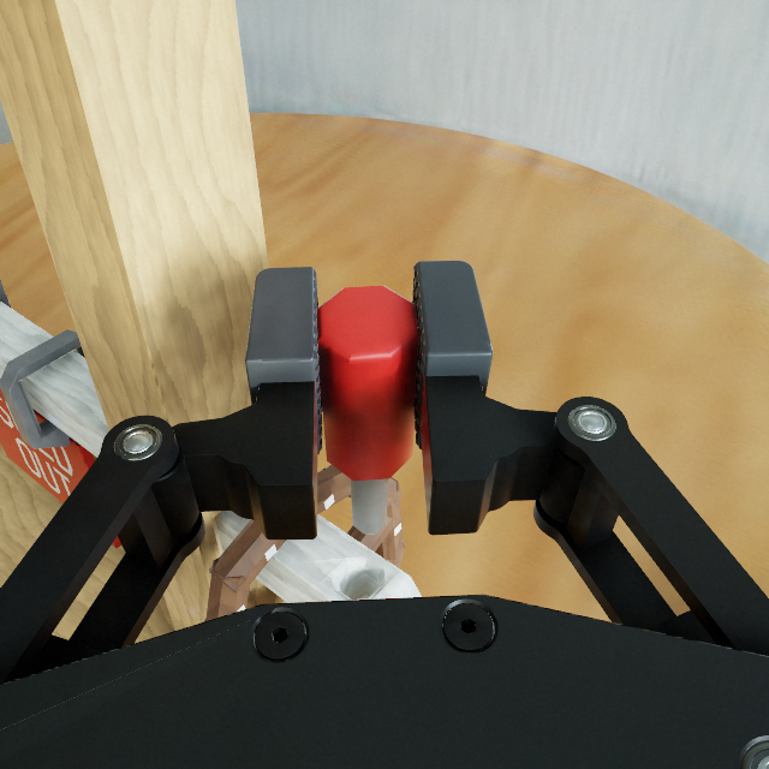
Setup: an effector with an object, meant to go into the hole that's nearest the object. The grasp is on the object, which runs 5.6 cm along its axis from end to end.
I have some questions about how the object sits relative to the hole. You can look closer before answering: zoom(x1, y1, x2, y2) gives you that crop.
zoom(230, 390, 480, 640)
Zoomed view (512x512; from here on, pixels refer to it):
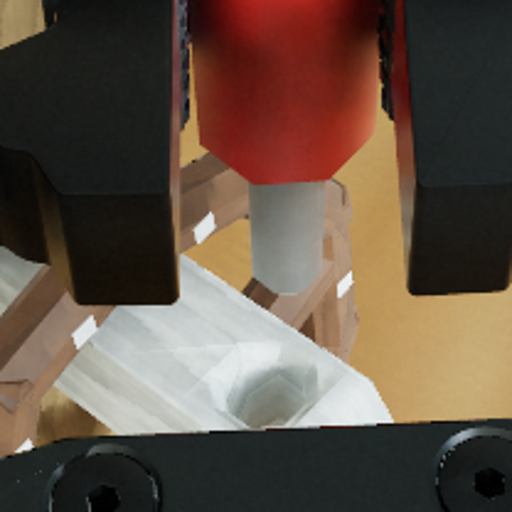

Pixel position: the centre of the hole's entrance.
(264, 385)

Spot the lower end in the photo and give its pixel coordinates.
(286, 282)

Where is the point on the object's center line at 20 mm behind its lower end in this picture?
(285, 162)

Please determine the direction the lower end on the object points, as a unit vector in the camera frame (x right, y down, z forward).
[-0.01, 0.61, 0.79]

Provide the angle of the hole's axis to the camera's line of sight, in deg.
36

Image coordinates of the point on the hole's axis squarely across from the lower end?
(261, 330)

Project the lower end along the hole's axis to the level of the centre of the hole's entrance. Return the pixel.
(289, 338)

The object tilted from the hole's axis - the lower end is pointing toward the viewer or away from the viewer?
Away

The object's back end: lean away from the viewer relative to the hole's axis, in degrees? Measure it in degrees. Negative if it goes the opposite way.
-11

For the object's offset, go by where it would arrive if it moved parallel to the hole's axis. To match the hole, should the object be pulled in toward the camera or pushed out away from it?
Pulled in

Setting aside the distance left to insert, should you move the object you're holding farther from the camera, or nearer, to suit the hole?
Nearer

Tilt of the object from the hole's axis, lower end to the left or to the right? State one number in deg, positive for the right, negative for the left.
-1

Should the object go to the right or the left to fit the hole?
It should go to the left.

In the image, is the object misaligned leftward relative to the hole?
No
